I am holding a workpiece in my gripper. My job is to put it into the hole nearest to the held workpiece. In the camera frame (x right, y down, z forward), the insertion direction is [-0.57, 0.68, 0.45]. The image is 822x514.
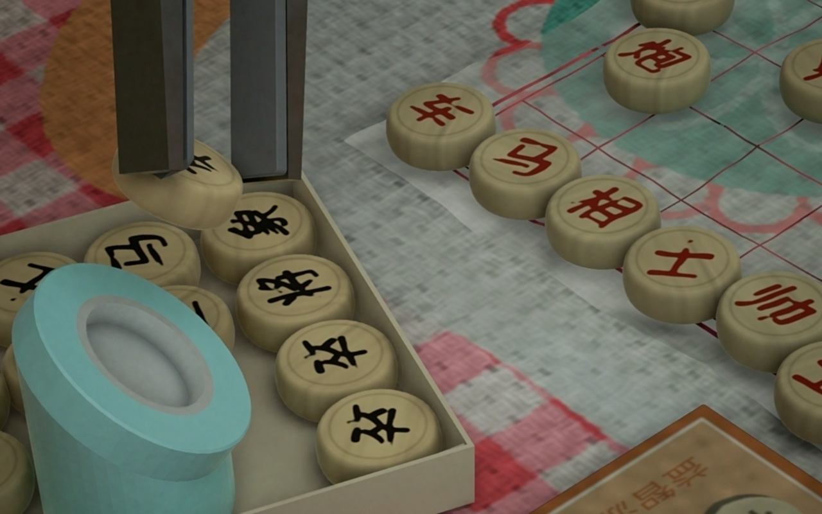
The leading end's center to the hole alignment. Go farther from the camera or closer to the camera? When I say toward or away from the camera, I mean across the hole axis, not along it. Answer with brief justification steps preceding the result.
Leading end at x=166, y=199, hole at x=145, y=354
Gap along the axis ≈ 27.7 mm
Pushed straight in, it lands at x=100, y=286
Its miss has a component of 26.2 px farther from the camera
Scale that way ≈ 2.38 px/mm
Offset = 26.2 / 2.38 = 11.0 mm
So: Closer
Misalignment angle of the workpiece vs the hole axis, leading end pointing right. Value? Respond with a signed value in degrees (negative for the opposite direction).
11
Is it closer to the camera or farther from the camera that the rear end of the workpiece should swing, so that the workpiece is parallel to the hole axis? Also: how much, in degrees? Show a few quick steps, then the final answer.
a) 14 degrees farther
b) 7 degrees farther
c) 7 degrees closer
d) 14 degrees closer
If it were straight, the workpiece would be seen about 61° from end-on
It's seen about 68° from end-on
Its rear end leans 68 - 61 = 7° farther from the camera, so its leading end points closer to the camera
So: c
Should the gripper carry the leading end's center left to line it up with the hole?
No
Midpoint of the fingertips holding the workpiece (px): x=211, y=172
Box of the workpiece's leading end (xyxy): [109, 165, 223, 234]
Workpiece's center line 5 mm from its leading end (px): x=176, y=180
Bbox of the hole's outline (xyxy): [86, 303, 204, 407]
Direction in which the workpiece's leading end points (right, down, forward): [-0.43, 0.83, 0.35]
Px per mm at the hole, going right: 4.6
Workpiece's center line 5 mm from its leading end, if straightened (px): x=179, y=183
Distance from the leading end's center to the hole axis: 20.4 mm
